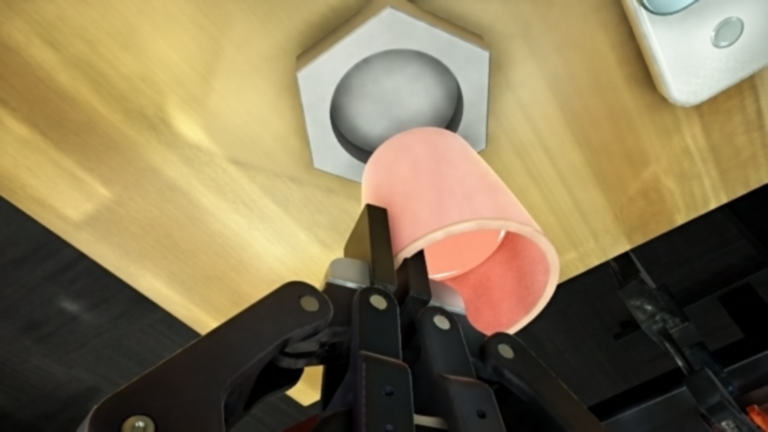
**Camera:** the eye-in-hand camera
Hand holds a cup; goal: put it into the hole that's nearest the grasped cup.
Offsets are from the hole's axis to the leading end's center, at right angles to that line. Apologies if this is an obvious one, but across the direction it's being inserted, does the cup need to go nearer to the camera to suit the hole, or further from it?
nearer
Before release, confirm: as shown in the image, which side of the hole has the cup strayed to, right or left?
Right
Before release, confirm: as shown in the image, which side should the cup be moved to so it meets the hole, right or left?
Left
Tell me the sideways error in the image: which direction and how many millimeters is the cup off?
Right, 3 mm
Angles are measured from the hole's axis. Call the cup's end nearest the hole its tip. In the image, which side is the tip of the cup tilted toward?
Left
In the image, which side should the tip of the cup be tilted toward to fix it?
Right
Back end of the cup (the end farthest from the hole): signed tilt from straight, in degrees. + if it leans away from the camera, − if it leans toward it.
3°
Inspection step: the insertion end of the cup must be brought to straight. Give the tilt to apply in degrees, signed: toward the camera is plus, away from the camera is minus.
-3°
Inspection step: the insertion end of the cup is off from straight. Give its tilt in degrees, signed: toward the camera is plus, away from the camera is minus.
3°
